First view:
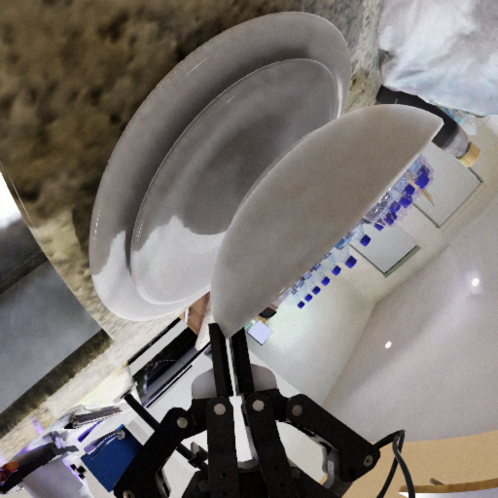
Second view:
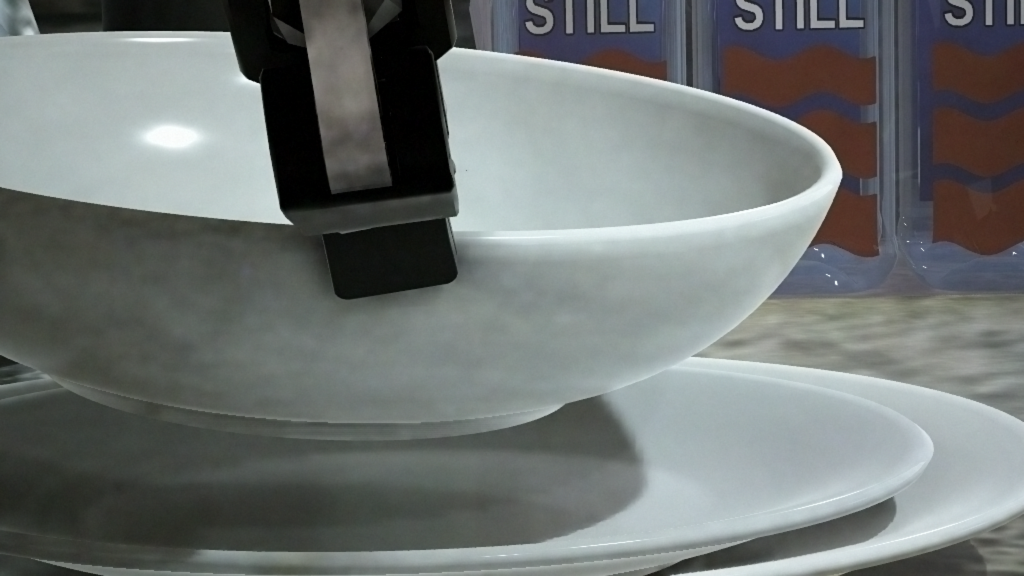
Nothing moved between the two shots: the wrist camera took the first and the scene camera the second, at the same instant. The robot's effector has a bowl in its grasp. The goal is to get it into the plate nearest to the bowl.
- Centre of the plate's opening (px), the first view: (256, 199)
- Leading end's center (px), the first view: (288, 185)
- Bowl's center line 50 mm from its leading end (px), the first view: (336, 234)
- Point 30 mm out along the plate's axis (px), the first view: (287, 223)
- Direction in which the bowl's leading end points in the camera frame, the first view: [-0.66, -0.72, 0.20]
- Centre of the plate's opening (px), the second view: (391, 442)
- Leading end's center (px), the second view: (308, 368)
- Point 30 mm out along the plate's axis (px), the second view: (388, 294)
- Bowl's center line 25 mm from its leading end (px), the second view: (315, 248)
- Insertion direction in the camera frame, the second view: [0.02, 0.99, 0.14]
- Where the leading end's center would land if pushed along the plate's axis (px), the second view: (310, 431)
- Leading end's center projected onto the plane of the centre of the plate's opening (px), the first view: (274, 175)
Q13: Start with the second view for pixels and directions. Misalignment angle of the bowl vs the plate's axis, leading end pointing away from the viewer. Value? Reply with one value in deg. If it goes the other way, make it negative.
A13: 5
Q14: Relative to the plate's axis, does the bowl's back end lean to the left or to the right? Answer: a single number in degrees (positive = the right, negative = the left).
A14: 5
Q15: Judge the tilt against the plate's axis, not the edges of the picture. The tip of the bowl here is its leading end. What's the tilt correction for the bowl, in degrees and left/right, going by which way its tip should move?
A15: 5° right
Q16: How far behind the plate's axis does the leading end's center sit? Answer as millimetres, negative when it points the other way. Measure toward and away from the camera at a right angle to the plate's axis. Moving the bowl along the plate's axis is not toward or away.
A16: 15.3
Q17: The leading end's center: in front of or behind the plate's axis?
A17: Behind
